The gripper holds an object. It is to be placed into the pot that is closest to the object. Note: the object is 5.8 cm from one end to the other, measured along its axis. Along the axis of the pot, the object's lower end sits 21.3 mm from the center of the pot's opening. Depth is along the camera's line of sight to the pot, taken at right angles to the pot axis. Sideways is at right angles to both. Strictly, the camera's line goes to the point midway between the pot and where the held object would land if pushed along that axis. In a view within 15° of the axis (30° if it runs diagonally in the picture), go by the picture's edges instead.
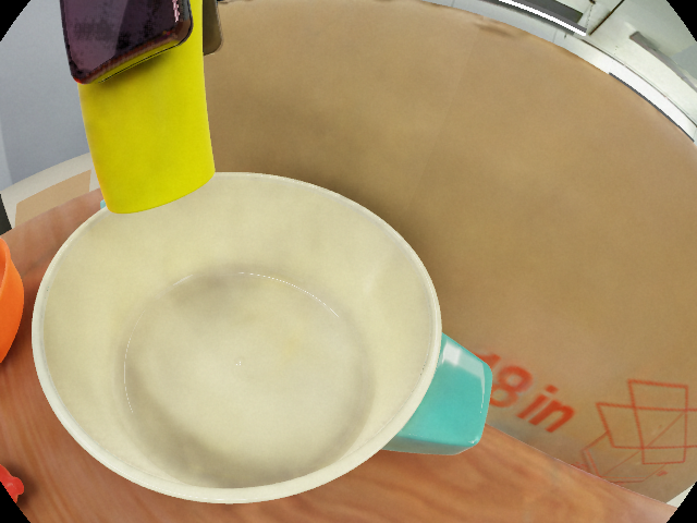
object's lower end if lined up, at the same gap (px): (230, 186)
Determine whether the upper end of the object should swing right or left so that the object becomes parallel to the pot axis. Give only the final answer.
right
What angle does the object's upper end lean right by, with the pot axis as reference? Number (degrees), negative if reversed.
-10
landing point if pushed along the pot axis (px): (169, 253)
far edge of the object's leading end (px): (165, 168)
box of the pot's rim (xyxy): [38, 173, 432, 487]
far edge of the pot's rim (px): (212, 174)
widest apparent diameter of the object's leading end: 114 px
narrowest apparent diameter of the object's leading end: 35 px
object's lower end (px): (160, 185)
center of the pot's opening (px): (230, 255)
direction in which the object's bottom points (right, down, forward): [-0.04, 0.79, 0.62]
